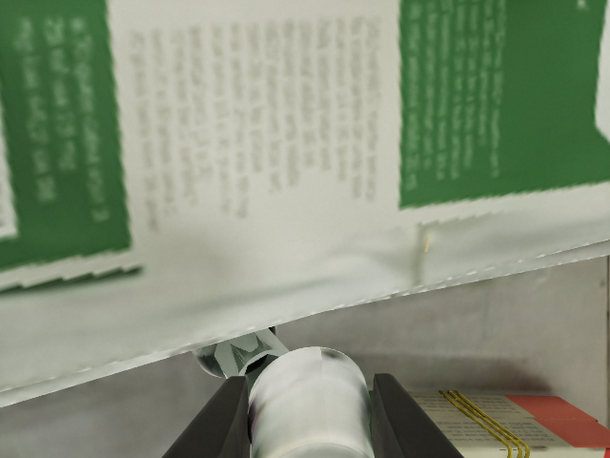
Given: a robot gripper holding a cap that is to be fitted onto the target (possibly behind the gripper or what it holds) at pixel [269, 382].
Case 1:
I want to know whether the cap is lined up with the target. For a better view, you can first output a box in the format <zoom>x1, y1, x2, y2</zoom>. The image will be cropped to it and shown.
<zoom>60, 118, 400, 458</zoom>
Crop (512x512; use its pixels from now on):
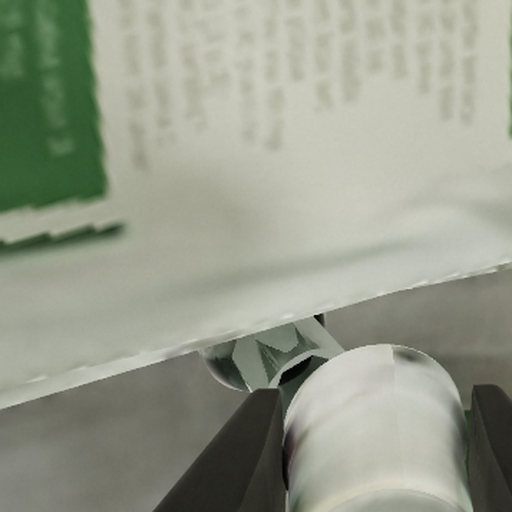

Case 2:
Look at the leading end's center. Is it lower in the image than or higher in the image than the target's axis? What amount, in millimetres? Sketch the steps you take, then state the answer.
Leading end at (372, 422), target at (314, 398)
Gap along the axis ≈ 40.8 mm
Pushed straight on, it lands at (288, 316)
Its miss has a component of 84.3 px up in the image
Scale that way ≈ 5.89 px/mm
Offset = 84.3 / 5.89 = 14.3 mm
Final answer: Higher, 14.3 mm

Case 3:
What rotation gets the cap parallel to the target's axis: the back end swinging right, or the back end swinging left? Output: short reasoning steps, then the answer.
Leading end at (372, 422)
10 mm back along its center line: (375, 464)
If it were straight, that would be at (401, 459)
The difference has a component of 25.2 px left
At about 8.51 px/mm, that's 25.2 / 8.51 = 3.0 mm
Its back end leans asin(3.0 / 10) = 17° that way, so its leading end points right
Final answer: Right

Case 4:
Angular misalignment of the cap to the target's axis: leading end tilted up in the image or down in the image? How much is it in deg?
Up, 2 degrees
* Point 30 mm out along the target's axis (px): (375, 484)
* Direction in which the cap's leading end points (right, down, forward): [-0.03, -0.22, 0.97]
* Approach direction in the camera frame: [-0.33, -0.17, 0.93]
